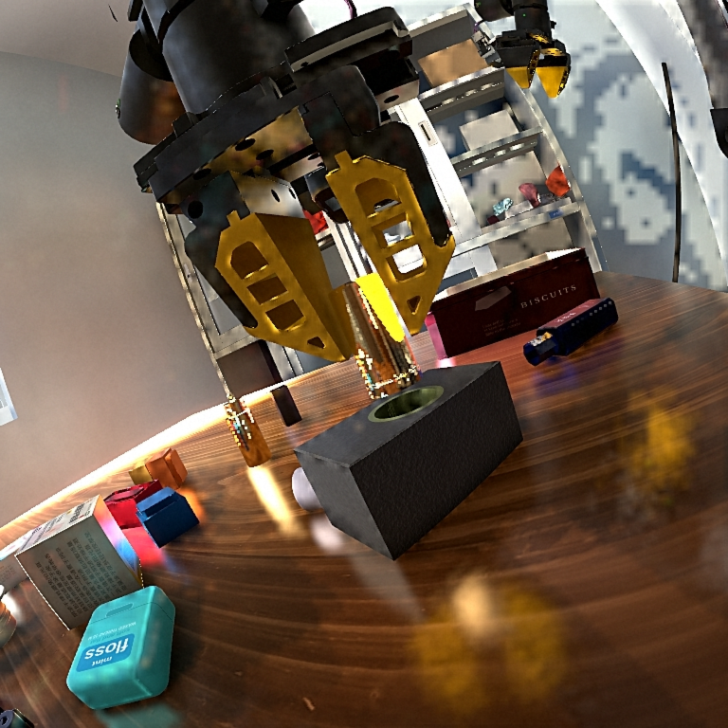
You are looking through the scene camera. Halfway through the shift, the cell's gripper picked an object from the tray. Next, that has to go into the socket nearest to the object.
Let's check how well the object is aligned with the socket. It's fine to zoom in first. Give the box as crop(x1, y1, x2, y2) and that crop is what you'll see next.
crop(250, 230, 510, 490)
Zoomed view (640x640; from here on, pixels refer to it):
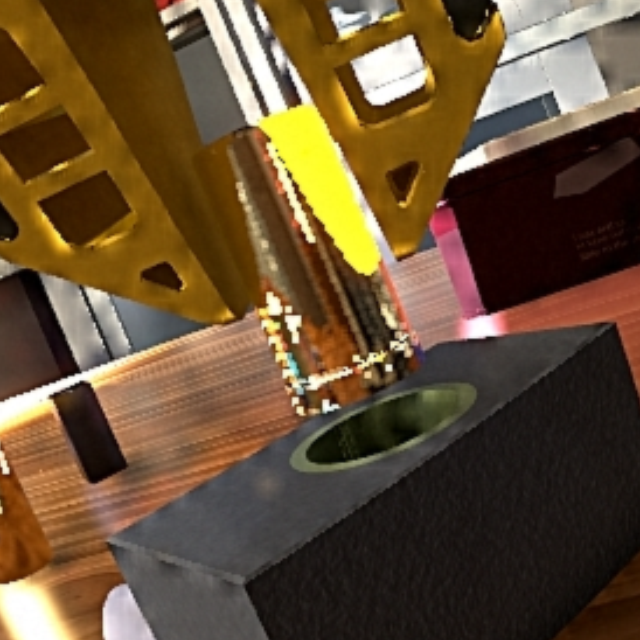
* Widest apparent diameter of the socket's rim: 167 px
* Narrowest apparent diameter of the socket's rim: 46 px
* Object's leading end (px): (360, 384)
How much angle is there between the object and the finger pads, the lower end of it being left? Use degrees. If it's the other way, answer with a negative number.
0
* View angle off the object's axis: 78 degrees
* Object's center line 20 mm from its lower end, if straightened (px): (311, 261)
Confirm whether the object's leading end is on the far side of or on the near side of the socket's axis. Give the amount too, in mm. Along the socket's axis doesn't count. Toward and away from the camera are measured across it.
Near side, 3 mm
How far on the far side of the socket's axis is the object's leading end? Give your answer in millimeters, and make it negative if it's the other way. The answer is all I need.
-3
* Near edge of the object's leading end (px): (366, 399)
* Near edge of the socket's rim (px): (392, 448)
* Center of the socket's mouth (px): (382, 425)
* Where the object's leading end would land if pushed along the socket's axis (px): (380, 432)
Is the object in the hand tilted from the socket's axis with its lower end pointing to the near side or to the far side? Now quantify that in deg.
Near side, 1 degree
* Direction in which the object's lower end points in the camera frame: [0.39, 0.91, 0.12]
